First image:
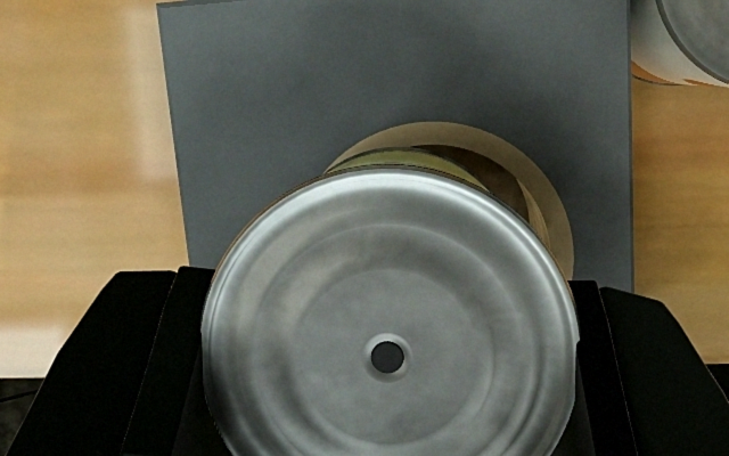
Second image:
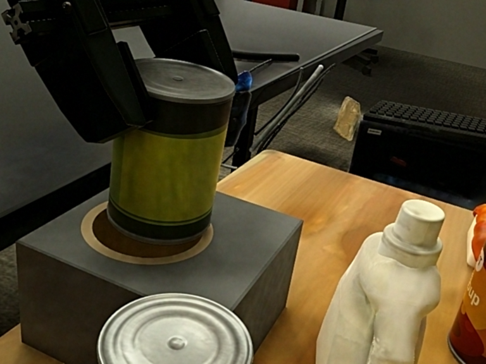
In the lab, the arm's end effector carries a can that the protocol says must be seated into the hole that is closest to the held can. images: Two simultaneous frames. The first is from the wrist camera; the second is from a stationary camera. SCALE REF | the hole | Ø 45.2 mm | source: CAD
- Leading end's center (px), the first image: (398, 262)
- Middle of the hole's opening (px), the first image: (431, 262)
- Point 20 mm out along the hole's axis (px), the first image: (432, 291)
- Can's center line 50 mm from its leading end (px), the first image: (390, 333)
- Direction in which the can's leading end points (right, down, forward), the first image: [0.06, -0.14, 0.99]
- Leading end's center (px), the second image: (159, 215)
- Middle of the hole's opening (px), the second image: (148, 226)
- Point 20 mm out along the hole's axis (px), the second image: (151, 183)
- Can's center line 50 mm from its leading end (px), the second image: (174, 104)
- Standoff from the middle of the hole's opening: 3.0 mm
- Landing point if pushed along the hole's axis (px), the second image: (159, 221)
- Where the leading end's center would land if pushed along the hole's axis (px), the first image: (398, 258)

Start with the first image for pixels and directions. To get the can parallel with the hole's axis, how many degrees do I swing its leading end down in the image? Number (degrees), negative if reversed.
-4

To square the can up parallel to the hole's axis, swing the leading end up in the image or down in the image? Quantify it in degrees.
Up, 4°

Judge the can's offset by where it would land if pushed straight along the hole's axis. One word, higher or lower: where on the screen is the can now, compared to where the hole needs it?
higher

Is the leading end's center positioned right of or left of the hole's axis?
Left

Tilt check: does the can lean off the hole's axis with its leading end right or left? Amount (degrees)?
Left, 1°

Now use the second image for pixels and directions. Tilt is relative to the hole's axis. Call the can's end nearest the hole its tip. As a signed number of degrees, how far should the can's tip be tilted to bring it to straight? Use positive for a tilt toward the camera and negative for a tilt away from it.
+3°

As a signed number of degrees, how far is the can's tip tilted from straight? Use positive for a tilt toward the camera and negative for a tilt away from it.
-3°
